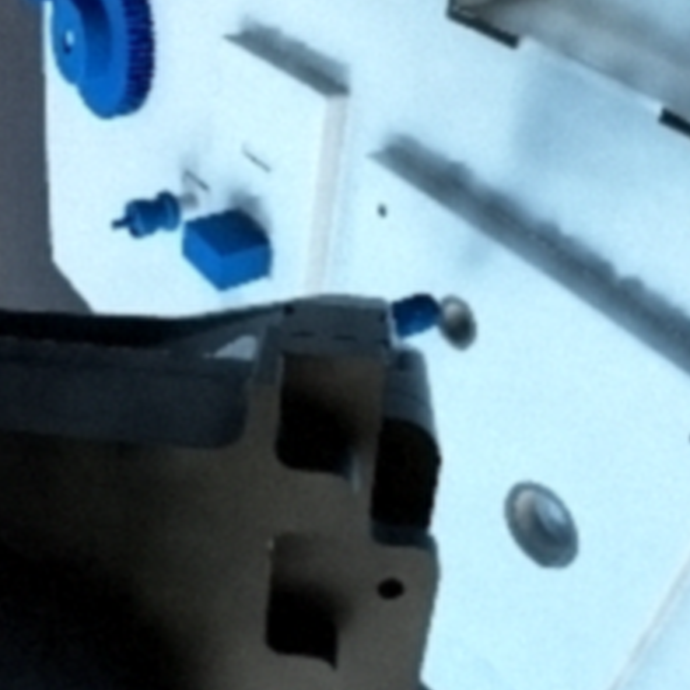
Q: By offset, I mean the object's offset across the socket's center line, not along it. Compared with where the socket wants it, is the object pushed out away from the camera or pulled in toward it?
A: Pulled in

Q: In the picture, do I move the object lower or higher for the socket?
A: Move it lower in the picture.

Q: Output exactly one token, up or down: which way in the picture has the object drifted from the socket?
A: up

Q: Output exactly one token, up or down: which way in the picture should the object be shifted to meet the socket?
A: down
